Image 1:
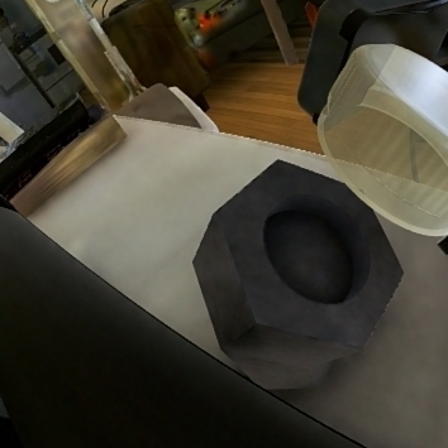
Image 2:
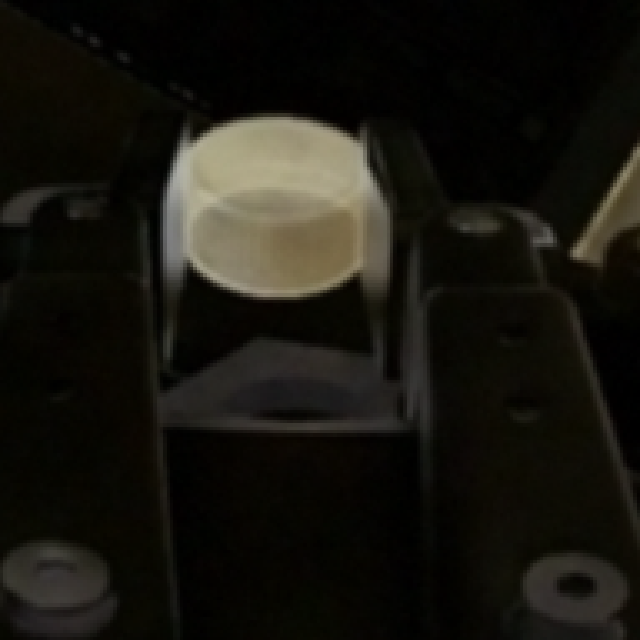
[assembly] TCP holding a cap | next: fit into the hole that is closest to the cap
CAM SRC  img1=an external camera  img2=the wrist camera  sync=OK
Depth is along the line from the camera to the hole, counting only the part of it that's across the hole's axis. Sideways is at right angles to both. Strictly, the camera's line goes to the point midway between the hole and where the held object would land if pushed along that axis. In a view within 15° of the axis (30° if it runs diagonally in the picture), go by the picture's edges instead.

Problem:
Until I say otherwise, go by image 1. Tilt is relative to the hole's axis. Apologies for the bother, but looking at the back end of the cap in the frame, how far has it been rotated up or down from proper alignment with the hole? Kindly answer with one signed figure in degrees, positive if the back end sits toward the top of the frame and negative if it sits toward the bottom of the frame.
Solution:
+5°
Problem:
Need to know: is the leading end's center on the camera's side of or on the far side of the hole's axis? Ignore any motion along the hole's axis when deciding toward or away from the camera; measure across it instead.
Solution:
Camera's side
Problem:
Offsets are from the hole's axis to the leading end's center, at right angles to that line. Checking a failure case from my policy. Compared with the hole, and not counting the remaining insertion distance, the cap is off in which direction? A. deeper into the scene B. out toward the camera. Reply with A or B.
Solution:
B
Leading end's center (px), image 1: (397, 160)
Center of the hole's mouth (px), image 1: (320, 245)
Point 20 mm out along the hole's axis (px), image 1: (368, 198)
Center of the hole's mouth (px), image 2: (289, 438)
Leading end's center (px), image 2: (276, 237)
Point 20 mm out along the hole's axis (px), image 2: (281, 346)
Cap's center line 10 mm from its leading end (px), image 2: (278, 180)
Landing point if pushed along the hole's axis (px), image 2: (290, 407)
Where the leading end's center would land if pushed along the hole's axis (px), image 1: (301, 258)
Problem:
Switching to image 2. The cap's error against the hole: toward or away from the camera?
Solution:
Away
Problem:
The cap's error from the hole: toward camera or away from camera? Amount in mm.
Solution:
Away from camera, 6.8 mm.
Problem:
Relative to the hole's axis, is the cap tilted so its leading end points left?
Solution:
Yes
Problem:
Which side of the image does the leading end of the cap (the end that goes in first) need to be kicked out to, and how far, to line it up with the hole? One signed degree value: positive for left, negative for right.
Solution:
-5°
